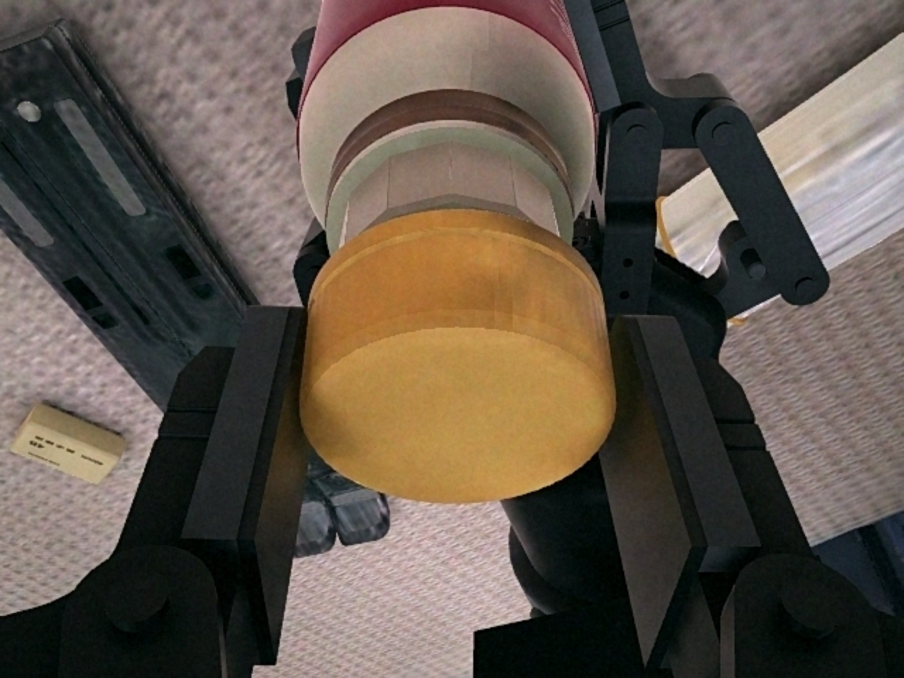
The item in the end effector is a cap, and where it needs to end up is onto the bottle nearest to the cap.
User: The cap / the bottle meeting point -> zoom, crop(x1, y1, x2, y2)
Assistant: crop(220, 30, 670, 480)
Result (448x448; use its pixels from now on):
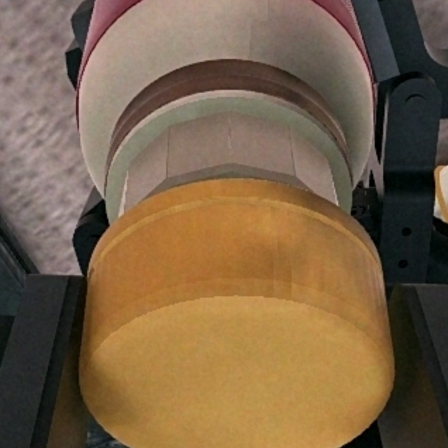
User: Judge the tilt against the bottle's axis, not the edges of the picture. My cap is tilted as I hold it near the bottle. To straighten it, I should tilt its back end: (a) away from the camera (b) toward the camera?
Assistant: b
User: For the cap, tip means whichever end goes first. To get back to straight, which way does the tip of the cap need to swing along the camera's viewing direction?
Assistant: Away from the camera
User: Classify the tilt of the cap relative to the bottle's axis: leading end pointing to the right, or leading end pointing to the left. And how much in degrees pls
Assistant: right, 1.0 degrees
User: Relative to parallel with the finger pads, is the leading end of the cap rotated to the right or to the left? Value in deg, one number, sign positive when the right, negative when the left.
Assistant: 0.0
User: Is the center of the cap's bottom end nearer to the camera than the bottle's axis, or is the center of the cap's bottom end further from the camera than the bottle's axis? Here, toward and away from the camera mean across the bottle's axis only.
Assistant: nearer
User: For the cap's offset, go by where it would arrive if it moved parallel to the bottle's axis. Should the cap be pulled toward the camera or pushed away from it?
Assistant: pushed
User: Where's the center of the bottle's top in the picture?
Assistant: (231, 261)
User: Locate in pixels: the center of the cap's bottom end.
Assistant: (234, 288)
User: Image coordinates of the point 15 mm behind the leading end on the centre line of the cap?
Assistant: (236, 377)
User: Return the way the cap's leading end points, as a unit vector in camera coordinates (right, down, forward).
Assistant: [-0.01, -0.76, 0.65]
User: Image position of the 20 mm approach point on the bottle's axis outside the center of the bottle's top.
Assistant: (234, 361)
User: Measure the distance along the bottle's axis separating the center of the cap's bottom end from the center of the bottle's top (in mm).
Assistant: 7.7 mm
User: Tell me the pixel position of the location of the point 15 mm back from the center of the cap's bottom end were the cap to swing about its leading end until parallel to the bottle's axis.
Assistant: (238, 368)
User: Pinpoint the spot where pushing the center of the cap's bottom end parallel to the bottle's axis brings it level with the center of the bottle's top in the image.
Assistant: (233, 252)
